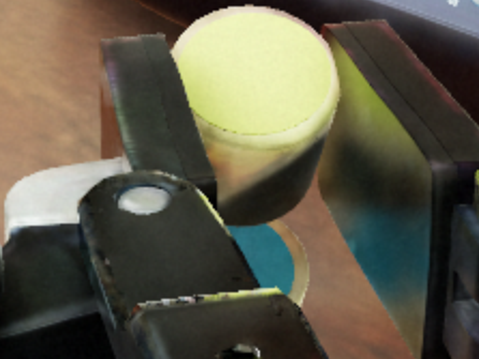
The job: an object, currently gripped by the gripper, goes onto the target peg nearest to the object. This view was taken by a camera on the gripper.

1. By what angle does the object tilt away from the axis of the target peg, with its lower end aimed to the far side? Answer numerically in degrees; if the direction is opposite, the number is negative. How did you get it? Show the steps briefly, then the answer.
Lower end at [234, 160]
10 mm back along its center line: [244, 116]
If it were straight, that would be at [246, 104]
The difference has a component of 11.2 px to the near side
At about 6.53 px/mm, that's 11.2 / 6.53 = 1.7 mm
Its back end leans asin(1.7 / 10) = 10° that way, so its lower end points to the far side
=> 10
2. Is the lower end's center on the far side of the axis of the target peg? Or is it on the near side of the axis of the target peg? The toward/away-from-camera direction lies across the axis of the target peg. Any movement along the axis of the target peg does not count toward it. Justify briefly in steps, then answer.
Lower end at [234, 160], target peg at [234, 257]
Gap along the axis ≈ 9.8 mm
Pushed straight on, it lands at [222, 211]
Its miss has a component of 42.0 px to the far side
Scale that way ≈ 6.51 px/mm
Offset = 42.0 / 6.51 = 6.5 mm
=> far side
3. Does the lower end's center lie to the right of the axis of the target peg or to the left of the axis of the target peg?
left
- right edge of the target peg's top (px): [310, 275]
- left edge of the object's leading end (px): [157, 142]
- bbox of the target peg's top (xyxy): [158, 197, 309, 320]
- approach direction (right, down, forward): [0.01, 0.67, 0.74]
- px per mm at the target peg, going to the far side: 6.7
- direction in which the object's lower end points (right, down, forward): [0.06, 0.54, 0.84]
